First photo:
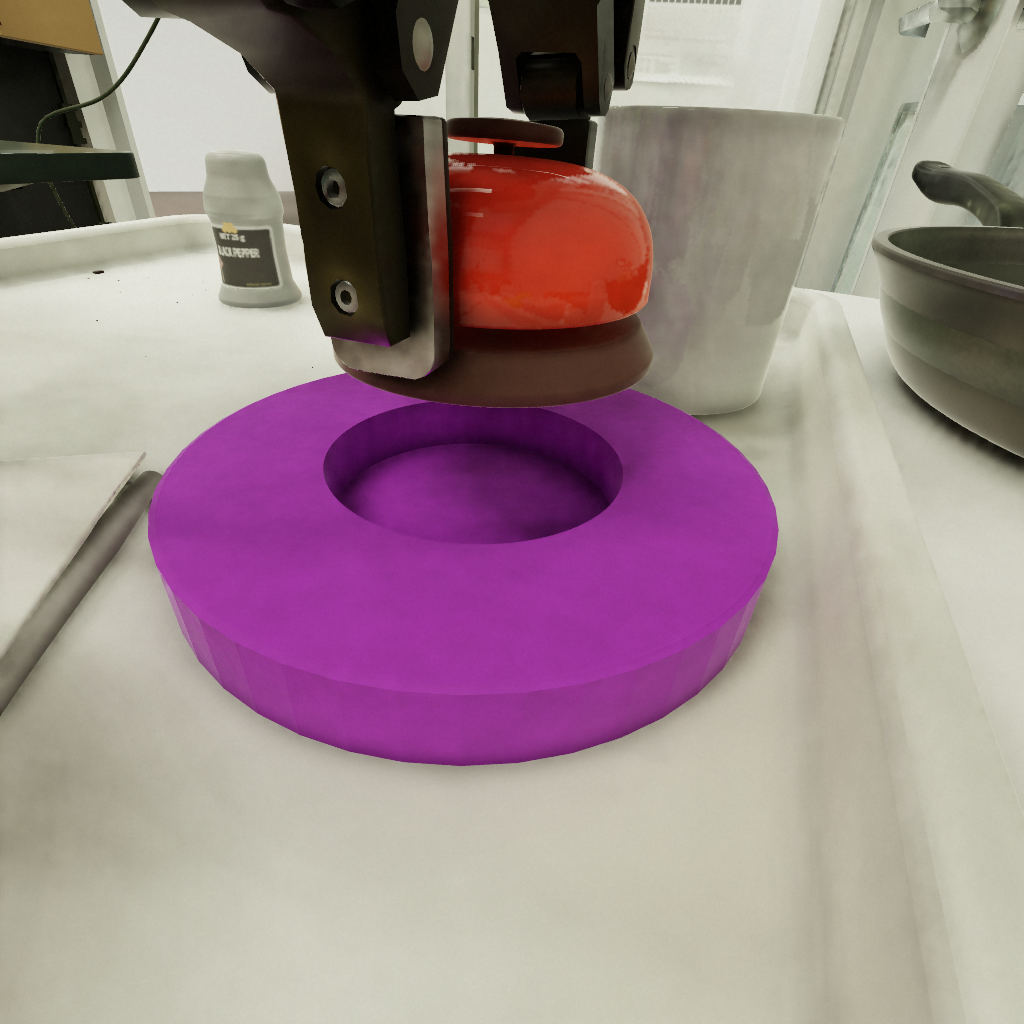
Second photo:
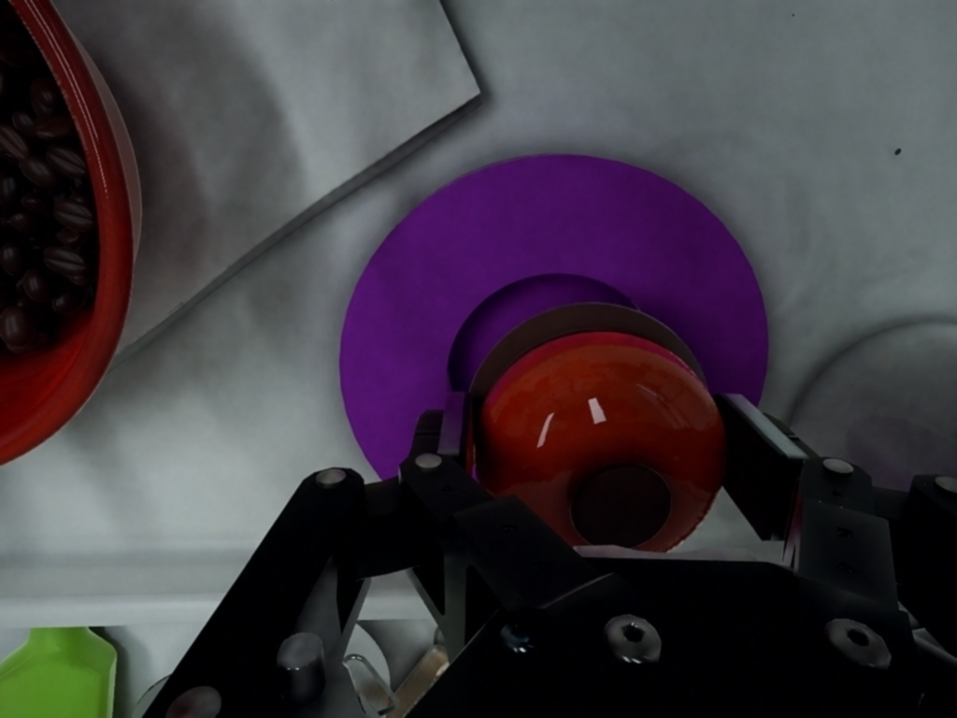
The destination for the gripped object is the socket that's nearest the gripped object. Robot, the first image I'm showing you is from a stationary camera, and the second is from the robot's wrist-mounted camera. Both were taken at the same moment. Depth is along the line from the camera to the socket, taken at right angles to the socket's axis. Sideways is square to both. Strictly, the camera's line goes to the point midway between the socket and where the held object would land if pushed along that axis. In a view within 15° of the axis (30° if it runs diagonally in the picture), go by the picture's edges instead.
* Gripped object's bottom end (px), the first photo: (493, 352)
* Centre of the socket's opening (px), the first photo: (475, 457)
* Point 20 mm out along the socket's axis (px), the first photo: (476, 380)
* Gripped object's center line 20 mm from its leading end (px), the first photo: (495, 259)
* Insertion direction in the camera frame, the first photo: [-0.05, 0.83, 0.56]
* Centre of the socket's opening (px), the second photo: (553, 381)
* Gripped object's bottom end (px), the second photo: (583, 419)
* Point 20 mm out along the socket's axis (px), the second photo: (561, 407)
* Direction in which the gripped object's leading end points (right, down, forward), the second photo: [-0.01, -0.35, 0.94]
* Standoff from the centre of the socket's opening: 25 mm
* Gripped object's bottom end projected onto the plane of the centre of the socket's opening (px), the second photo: (570, 385)
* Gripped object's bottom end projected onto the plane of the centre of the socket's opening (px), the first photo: (490, 448)
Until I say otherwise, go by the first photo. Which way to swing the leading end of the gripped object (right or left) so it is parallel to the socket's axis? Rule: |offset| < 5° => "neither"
neither
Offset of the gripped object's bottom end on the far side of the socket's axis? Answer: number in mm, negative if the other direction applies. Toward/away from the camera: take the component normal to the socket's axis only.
5
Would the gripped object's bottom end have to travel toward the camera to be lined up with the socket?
Yes
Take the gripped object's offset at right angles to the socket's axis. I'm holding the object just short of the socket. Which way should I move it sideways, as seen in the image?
Left.
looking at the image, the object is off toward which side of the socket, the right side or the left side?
the right side
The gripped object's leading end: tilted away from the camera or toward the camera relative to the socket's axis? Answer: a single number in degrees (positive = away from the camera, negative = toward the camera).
-1
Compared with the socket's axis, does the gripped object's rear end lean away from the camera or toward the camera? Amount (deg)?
1° away
